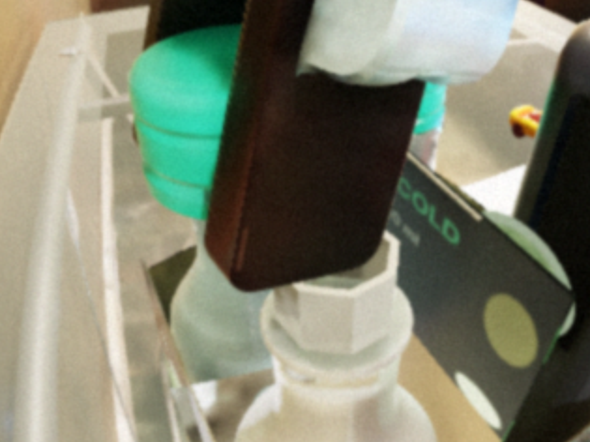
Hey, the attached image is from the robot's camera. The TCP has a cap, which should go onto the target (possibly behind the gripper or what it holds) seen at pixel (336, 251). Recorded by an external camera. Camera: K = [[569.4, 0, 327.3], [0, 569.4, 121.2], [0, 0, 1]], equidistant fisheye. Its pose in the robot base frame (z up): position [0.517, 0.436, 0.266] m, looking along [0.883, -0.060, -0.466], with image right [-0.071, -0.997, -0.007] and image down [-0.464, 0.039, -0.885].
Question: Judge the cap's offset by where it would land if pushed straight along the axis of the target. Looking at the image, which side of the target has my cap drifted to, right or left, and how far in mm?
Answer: Left, 14 mm
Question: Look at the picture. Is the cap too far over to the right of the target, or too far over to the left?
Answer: left
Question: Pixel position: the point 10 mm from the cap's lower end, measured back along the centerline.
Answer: [230, 100]
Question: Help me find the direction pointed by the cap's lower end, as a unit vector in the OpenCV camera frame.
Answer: [0.02, 0.88, 0.47]
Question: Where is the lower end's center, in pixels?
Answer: [237, 166]
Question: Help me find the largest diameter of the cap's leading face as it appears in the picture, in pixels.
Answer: 185
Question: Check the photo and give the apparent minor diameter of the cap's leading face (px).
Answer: 100
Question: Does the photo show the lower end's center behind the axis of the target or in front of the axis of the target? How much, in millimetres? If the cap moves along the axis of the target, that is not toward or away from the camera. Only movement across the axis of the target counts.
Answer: 0 mm
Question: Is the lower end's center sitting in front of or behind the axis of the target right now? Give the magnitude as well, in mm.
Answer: 0 mm
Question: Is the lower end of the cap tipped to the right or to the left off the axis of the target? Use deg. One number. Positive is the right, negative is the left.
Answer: 1
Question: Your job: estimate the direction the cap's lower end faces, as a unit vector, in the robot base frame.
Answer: [0.00, -0.01, -1.00]
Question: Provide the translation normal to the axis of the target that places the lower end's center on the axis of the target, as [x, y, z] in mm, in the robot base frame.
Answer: [0.7, -13.7, 0.0]
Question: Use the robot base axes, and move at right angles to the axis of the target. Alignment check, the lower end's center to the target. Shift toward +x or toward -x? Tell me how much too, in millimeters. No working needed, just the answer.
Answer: 1 mm +x
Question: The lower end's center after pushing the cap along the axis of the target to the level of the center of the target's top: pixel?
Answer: [247, 257]
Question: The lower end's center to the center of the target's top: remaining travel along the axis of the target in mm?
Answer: 17 mm
